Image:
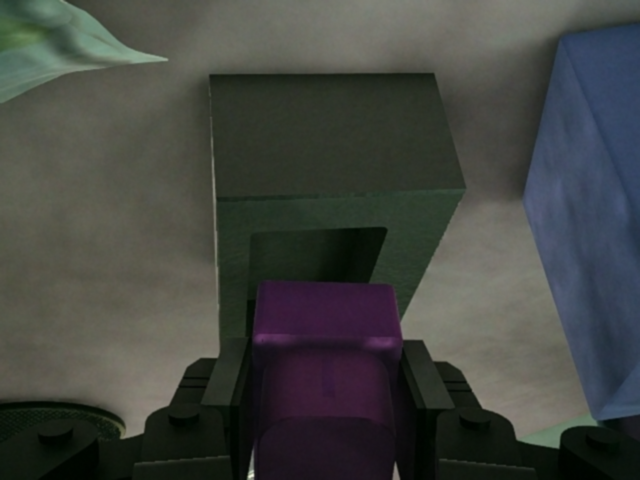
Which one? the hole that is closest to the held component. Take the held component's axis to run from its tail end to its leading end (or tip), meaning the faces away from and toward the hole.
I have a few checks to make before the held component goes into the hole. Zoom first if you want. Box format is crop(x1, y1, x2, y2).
crop(130, 110, 490, 470)
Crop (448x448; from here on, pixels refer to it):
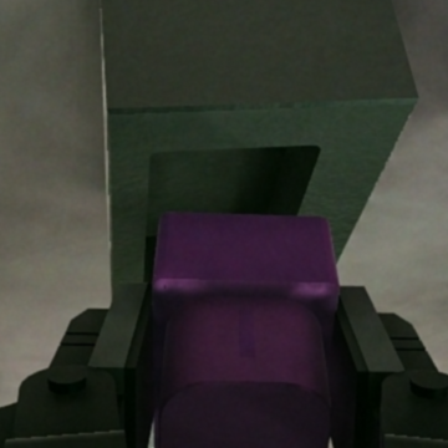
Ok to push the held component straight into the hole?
Not yet. Tilt the held component's tail end 5° right and 27° away from the camera, pivoting on its leading end. Twist it 2° clockwise, as seen from its tail end. Then slide it straight in.
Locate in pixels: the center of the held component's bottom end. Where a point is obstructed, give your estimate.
[237, 345]
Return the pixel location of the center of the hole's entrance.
[220, 230]
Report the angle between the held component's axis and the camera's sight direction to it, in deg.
44°
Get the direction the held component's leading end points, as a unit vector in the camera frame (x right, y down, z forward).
[-0.01, -0.53, 0.85]
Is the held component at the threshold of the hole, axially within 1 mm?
no
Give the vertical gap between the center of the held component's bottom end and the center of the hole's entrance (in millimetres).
24.9 mm
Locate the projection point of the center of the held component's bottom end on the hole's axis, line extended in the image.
[234, 345]
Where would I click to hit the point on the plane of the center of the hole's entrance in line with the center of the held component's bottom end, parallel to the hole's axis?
[222, 230]
